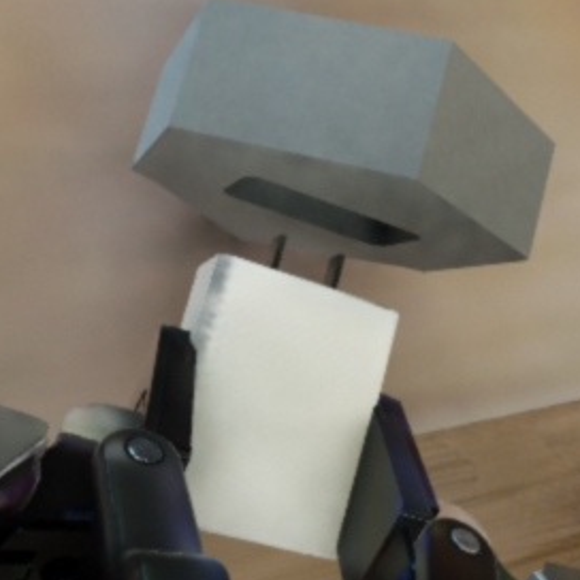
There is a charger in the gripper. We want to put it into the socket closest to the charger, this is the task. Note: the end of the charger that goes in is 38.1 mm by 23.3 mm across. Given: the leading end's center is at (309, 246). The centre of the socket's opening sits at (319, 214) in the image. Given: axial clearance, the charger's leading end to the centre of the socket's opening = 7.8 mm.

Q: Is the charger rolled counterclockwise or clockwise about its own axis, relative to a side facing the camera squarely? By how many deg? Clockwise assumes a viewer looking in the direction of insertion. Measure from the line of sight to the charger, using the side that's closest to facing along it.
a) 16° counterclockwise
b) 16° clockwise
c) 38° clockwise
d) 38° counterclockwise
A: b
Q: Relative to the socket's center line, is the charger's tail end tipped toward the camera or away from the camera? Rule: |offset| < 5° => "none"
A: none
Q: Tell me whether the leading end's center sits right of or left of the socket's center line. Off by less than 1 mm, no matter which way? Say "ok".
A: ok
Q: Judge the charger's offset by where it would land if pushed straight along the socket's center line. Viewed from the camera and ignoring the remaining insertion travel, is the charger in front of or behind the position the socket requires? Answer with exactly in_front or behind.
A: in_front
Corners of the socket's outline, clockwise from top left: (218, 191), (249, 173), (427, 238), (377, 247)
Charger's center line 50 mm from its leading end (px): (241, 495)
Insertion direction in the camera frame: [0.26, -0.95, 0.18]
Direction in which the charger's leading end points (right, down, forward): [0.25, -0.94, 0.23]
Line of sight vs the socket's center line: 77°
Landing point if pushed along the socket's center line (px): (319, 210)
